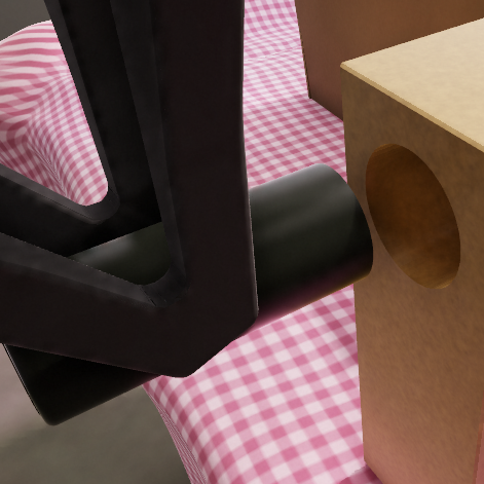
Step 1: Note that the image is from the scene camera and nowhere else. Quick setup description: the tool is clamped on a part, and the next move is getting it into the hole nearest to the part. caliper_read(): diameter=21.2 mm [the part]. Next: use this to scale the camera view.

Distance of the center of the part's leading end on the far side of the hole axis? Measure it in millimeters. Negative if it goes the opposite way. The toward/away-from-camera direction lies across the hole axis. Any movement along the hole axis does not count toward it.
5.6
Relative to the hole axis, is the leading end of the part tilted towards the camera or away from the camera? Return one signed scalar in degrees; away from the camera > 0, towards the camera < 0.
0
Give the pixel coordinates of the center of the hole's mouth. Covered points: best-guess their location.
[409, 218]
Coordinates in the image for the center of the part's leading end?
[337, 222]
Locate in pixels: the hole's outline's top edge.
[378, 146]
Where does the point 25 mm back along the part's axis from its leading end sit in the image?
[203, 279]
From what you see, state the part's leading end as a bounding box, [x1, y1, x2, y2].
[304, 163, 373, 279]
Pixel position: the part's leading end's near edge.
[362, 210]
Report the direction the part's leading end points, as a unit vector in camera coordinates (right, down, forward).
[0.81, -0.39, 0.43]
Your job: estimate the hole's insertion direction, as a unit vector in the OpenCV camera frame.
[0.81, -0.40, 0.42]
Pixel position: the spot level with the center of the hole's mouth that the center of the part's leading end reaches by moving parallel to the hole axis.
[385, 202]
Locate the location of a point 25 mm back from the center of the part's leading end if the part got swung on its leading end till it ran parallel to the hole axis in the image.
[203, 280]
